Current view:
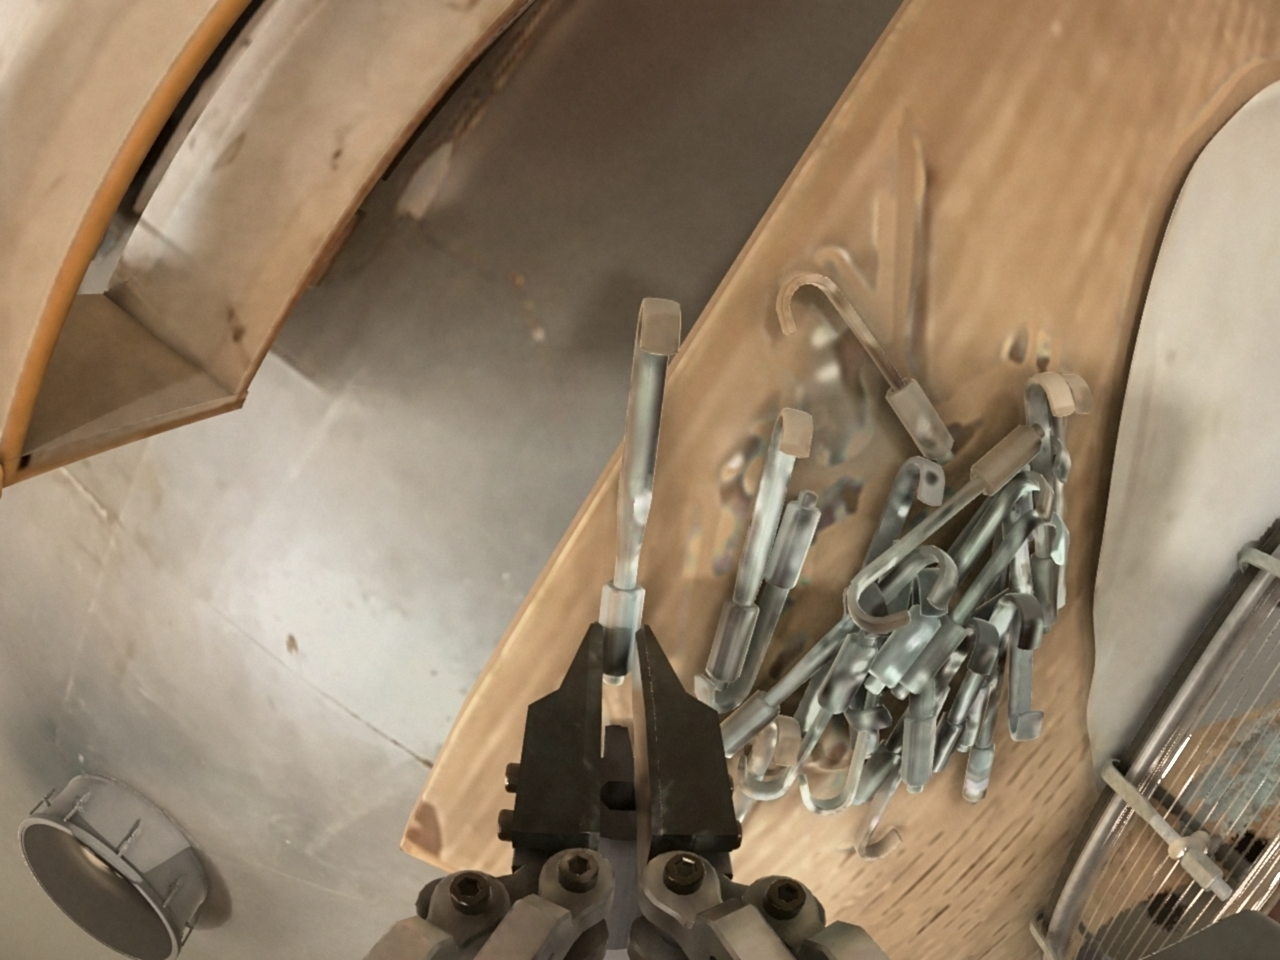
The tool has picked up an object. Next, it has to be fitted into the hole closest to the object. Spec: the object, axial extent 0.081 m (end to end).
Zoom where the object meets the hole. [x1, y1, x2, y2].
[390, 560, 740, 910]
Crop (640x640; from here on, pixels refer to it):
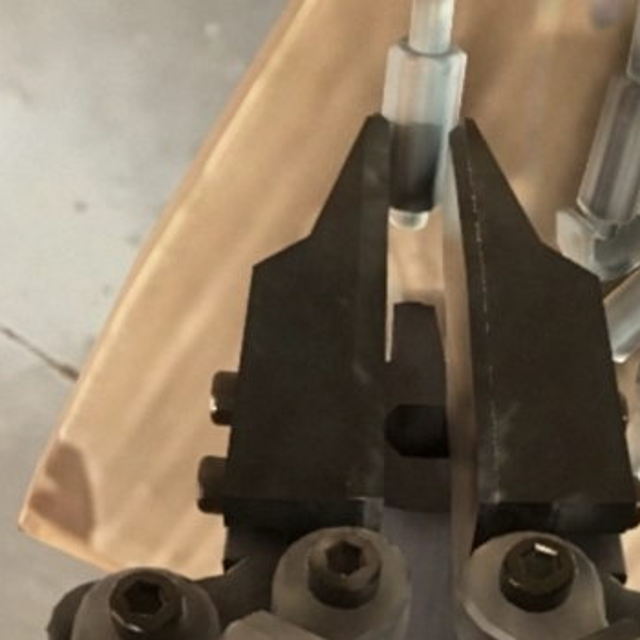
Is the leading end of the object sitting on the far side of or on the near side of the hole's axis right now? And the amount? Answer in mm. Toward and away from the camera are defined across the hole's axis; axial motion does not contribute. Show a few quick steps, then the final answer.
Leading end at (407, 224), hole at (423, 430)
Gap along the axis ≈ 25.4 mm
Pushed straight in, it lands at (391, 388)
Its miss has a component of 38.8 px to the far side
Scale that way ≈ 4.8 px/mm
Offset = 38.8 / 4.8 = 8.1 mm
So: Far side, 8.1 mm
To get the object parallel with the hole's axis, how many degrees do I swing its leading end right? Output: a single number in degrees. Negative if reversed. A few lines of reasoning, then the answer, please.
Leading end at (407, 224)
20 mm back along its center line: (425, 74)
If it were straight, that would be at (422, 73)
The difference has a component of 2.6 px right
At about 8.81 px/mm, that's 2.6 / 8.81 = 0.3 mm
Its back end leans asin(0.3 / 20) = 1° that way, so its leading end points left
So: 1
